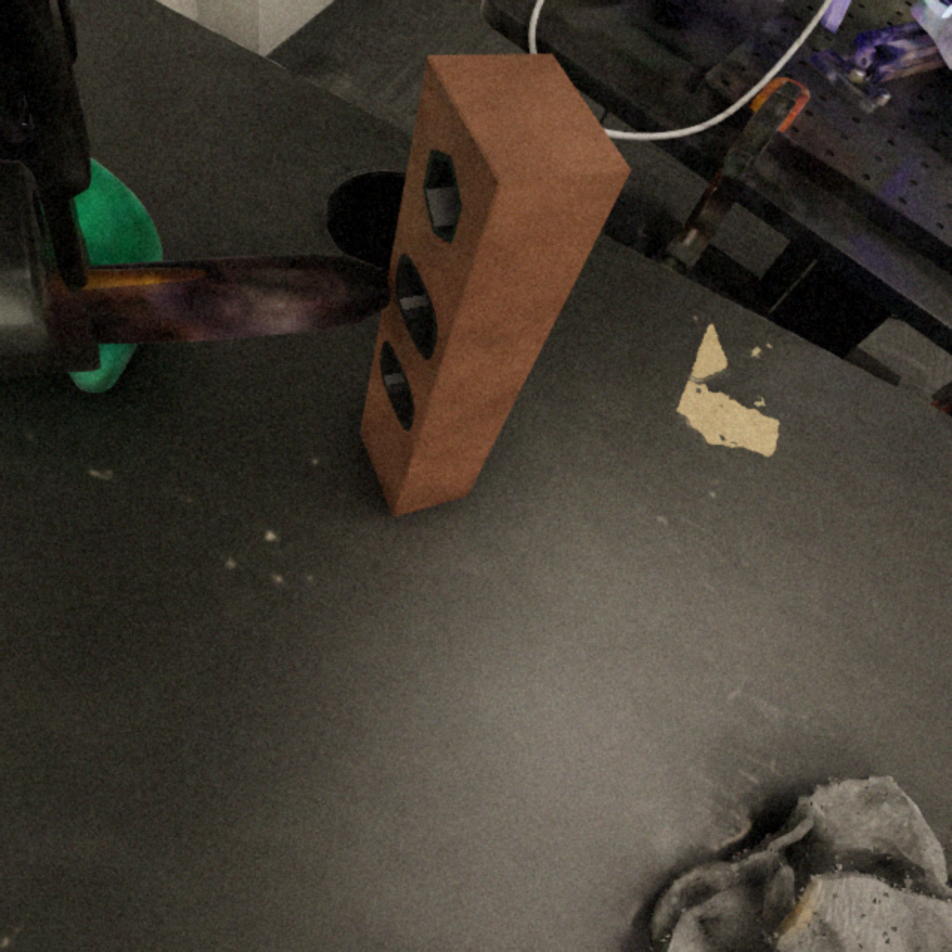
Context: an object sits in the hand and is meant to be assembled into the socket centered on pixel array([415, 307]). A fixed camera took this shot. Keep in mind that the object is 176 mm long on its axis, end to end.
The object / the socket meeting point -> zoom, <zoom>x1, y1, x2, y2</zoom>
<zoom>80, 100, 480, 500</zoom>
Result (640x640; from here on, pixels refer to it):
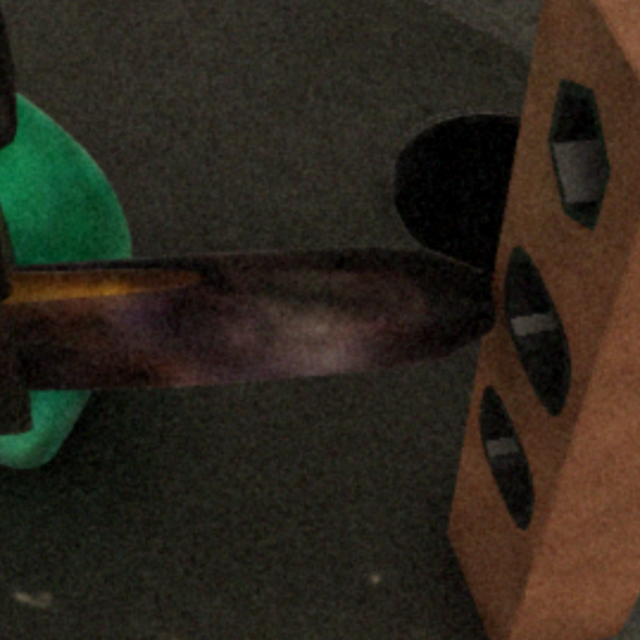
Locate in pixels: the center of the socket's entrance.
(535, 332)
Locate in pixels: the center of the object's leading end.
(487, 301)
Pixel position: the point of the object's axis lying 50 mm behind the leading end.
(191, 312)
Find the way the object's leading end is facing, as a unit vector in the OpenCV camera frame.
[0.92, -0.14, 0.36]
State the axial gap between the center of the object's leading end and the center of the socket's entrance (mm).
2.3 mm
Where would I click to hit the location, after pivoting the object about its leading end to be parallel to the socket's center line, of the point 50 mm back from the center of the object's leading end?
(198, 343)
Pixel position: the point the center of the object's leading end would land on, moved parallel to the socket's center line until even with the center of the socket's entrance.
(499, 299)
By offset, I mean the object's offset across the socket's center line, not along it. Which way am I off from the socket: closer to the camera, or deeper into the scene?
Deeper into the scene.
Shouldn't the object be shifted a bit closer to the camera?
Yes
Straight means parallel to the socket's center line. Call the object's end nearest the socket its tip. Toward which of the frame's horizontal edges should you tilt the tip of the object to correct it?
Toward the top edge
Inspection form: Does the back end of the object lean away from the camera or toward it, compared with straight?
The back end leans 2.8° away from the camera.
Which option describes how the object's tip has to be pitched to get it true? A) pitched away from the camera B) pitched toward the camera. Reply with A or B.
A
